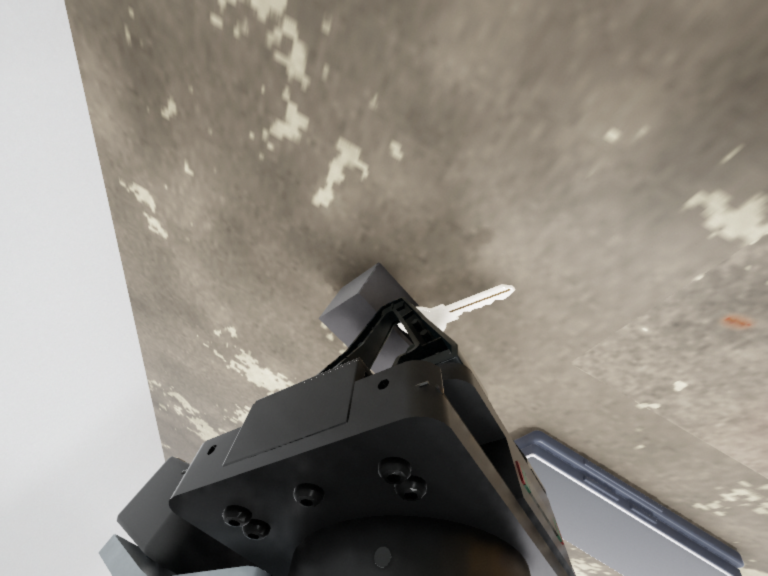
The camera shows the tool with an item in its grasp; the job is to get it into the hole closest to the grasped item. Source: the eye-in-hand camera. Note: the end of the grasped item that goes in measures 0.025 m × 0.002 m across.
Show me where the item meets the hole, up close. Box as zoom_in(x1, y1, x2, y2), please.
zoom_in(340, 180, 580, 420)
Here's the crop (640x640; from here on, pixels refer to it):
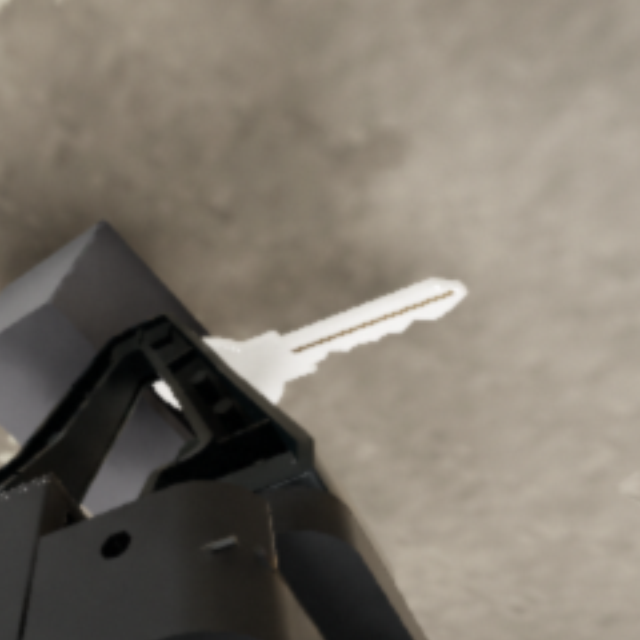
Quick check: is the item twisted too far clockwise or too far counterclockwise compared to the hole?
counterclockwise
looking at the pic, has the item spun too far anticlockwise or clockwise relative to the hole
anticlockwise
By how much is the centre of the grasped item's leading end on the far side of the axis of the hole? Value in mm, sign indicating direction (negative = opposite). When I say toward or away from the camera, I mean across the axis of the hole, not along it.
-6.9
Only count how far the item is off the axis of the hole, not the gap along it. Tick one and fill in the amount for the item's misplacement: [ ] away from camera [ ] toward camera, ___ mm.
Toward camera, 6.9 mm
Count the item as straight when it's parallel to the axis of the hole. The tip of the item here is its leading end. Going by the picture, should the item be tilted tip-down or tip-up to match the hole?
tip-down
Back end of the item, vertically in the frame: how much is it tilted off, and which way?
3°, down
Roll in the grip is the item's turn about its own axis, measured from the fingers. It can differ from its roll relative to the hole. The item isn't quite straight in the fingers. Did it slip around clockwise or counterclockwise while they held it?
It slipped around counterclockwise, 15 degrees.
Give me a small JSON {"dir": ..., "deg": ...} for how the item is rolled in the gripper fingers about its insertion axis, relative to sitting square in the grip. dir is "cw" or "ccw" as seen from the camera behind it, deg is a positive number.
{"dir": "ccw", "deg": 15}
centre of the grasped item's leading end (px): (167, 398)
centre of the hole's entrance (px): (171, 400)
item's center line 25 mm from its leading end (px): (269, 359)
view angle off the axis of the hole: 51°
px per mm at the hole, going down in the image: 4.9
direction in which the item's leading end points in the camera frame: [-0.69, 0.36, 0.63]
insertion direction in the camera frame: [-0.67, 0.41, 0.62]
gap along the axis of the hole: 4.7 mm
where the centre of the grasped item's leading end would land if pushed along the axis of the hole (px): (150, 406)
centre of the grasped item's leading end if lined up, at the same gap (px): (188, 392)
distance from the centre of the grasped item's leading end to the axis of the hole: 7.0 mm
